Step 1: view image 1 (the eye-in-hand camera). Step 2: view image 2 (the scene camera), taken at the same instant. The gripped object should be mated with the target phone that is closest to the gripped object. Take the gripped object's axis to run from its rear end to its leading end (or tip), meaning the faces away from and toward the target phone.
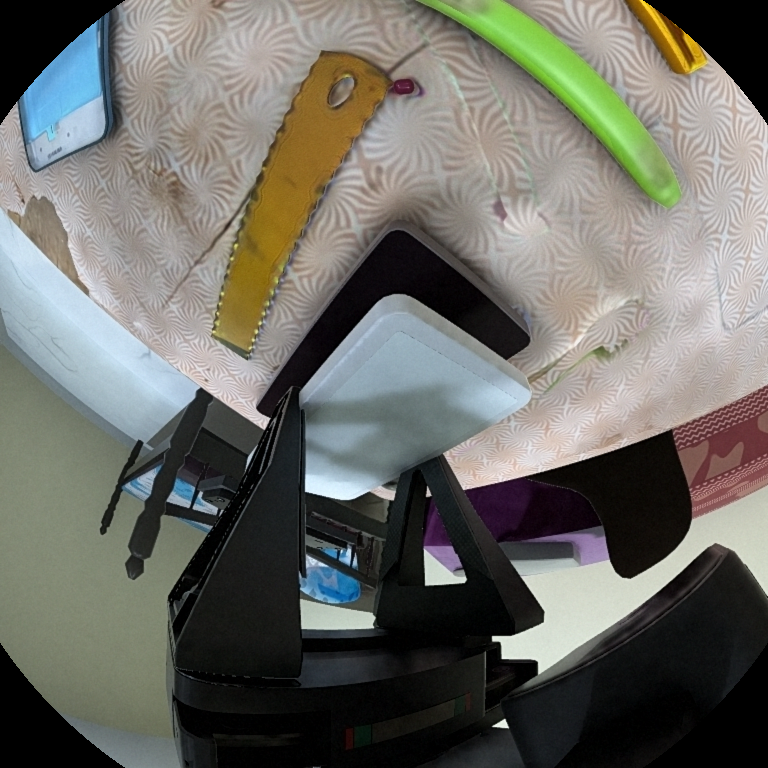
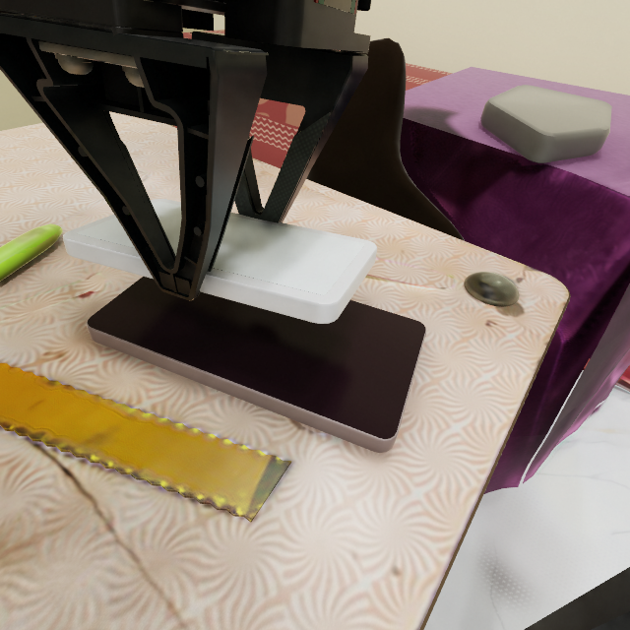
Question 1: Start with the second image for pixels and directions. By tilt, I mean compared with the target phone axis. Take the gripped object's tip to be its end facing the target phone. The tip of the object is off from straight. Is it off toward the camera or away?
toward
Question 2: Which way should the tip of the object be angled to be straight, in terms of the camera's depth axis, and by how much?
Away from the camera, 9°
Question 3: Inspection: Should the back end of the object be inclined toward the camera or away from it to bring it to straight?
The back end should be inclined 9° toward the camera.
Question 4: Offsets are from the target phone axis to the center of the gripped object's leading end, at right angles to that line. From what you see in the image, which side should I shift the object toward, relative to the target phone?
The right
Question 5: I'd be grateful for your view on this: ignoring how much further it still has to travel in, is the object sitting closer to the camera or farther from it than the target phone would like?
farther
